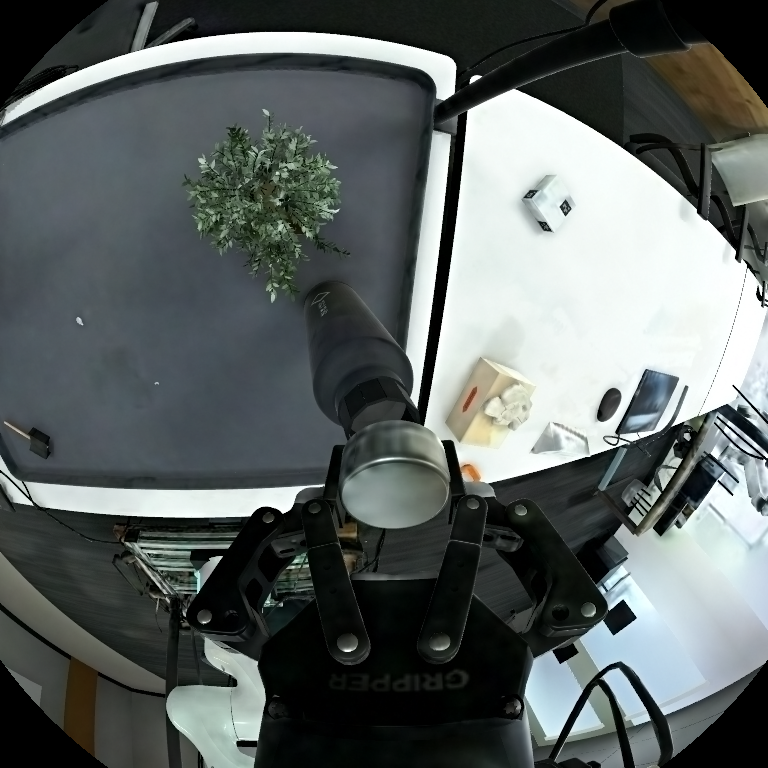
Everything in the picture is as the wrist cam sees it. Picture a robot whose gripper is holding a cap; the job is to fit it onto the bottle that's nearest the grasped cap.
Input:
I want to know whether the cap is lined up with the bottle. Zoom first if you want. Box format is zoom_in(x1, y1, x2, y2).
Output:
zoom_in(310, 330, 490, 510)
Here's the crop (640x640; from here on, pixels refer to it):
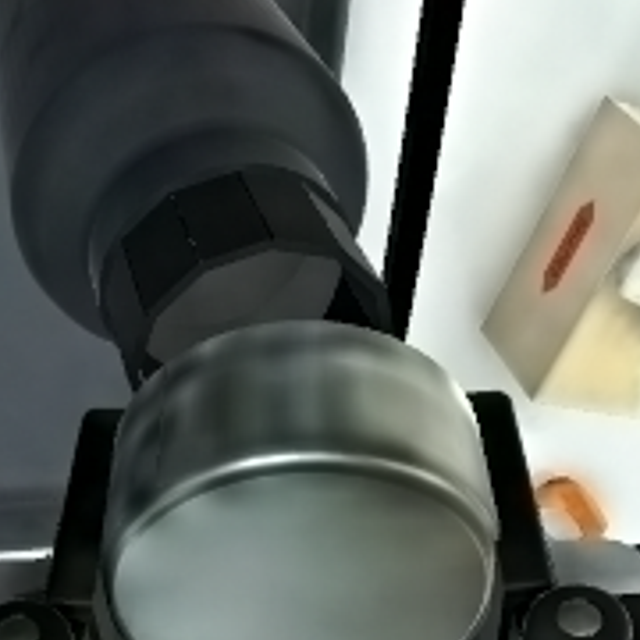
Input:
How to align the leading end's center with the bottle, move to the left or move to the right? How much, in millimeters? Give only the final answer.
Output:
right, 1.8 mm
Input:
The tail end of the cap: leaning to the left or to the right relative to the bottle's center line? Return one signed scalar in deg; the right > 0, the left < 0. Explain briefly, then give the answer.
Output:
Leading end at (297, 465)
20 mm back along its center line: (303, 576)
If it were straight, that would be at (343, 569)
The difference has a component of 39.7 px to the left
At about 8.11 px/mm, that's 39.7 / 8.11 = 4.9 mm
Its tail end leans asin(4.9 / 20) = 14° that way, so its leading end points to the right
Answer: -14
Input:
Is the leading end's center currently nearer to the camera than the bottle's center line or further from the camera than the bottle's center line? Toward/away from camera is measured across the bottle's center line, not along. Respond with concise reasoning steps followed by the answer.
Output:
Leading end at (297, 465), bottle at (264, 360)
Gap along the axis ≈ 28.4 mm
Pushed straight on, it lands at (245, 345)
Its miss has a component of 20.7 px nearer to the camera
Scale that way ≈ 4.94 px/mm
Offset = 20.7 / 4.94 = 4.2 mm
Answer: nearer
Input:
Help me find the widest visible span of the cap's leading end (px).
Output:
366 px
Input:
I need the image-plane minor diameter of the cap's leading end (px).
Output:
263 px
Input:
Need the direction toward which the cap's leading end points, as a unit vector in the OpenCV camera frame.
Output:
[-0.01, -0.51, 0.86]
